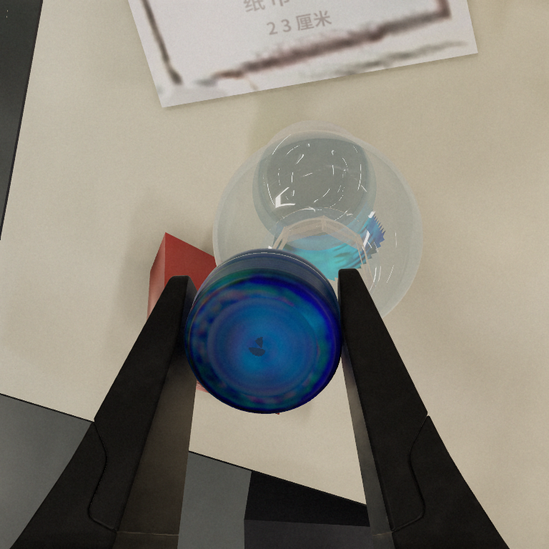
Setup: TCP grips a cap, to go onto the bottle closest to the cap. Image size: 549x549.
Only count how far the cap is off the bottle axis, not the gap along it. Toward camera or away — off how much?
5.1 mm away from the camera.

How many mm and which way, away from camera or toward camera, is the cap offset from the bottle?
5.1 mm away from the camera.

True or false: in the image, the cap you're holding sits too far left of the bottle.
True
